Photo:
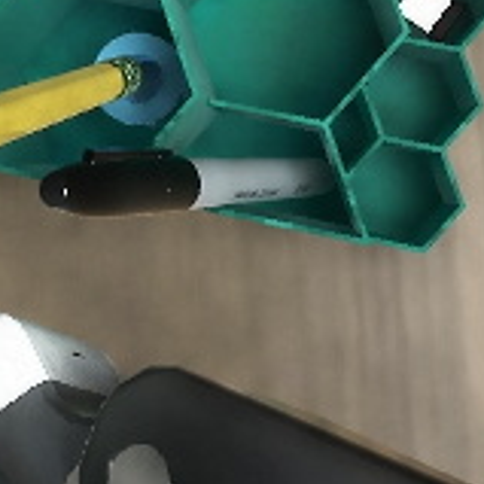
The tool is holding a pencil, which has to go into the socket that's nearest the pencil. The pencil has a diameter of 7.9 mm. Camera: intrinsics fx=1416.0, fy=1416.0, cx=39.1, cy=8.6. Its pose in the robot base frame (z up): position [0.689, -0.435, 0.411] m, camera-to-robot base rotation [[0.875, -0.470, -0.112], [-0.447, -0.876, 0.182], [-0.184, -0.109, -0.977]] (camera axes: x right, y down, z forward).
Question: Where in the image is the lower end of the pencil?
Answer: (124, 75)
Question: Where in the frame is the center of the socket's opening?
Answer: (138, 78)
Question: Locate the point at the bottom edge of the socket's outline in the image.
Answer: (138, 103)
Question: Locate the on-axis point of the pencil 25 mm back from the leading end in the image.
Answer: (90, 86)
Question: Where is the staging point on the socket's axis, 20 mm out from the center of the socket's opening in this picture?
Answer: (128, 73)
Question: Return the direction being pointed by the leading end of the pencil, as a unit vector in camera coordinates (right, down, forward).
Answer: [0.30, -0.04, 0.95]
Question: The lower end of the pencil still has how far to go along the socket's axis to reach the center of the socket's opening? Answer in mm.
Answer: Hard to tell from nearly end-on: roughly 81 to 119 mm. A look from the side would settle it.
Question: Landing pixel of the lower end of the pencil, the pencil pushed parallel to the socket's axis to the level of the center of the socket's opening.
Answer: (168, 97)
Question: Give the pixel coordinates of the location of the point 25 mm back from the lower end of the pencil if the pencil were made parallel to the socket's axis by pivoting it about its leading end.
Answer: (106, 66)
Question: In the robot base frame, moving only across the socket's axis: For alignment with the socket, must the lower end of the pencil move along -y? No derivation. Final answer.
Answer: no
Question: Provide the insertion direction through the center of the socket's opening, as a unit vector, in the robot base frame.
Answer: [0.00, 0.00, -1.00]
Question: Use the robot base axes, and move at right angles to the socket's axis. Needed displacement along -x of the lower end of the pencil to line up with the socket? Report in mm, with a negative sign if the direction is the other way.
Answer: +4.7
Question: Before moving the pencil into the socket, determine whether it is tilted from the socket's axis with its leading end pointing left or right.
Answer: right
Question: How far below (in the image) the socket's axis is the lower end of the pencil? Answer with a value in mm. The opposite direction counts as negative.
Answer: +5.1
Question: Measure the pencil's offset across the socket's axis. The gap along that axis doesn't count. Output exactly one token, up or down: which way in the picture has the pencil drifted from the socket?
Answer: down
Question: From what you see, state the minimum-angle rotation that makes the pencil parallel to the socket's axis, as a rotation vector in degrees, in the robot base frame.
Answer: [-4, 10, 0]
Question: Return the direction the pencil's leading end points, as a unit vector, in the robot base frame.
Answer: [0.17, 0.07, -0.98]
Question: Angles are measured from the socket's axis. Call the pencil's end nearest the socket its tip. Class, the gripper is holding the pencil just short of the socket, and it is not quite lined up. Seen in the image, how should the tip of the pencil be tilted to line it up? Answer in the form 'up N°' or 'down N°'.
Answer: down 8.4°
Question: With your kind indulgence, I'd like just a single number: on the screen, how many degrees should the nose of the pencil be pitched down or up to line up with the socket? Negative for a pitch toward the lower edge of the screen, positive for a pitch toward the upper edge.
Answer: -8.4°
